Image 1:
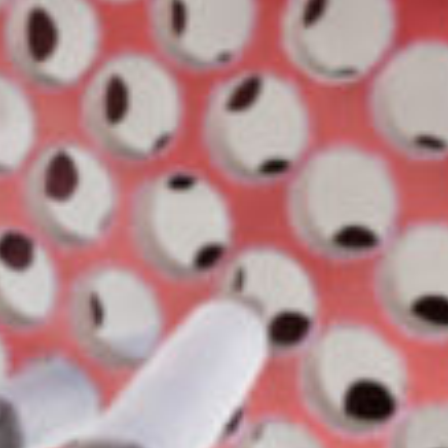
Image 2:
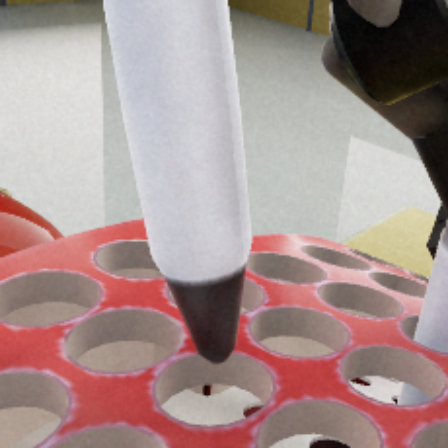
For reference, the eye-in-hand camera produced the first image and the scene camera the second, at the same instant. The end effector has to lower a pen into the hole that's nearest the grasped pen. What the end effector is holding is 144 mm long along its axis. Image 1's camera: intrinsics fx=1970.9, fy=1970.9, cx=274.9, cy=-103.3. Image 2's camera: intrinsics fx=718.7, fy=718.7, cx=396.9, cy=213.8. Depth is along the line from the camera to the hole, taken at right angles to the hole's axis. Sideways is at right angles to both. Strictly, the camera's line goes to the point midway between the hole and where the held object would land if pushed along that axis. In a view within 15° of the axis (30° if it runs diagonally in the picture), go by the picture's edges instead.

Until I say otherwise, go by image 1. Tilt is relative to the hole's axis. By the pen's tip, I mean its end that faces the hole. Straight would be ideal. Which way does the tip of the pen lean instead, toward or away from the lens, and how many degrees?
Away from the lens, 7°
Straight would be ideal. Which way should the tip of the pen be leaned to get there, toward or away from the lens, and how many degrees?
Toward the lens, 7°
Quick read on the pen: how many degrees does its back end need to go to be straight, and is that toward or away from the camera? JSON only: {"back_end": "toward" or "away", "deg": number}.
{"back_end": "away", "deg": 7}
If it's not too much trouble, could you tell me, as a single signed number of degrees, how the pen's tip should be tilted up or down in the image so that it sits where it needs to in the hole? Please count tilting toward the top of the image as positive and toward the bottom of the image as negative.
-8°
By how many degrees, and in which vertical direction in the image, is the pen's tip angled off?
8° up
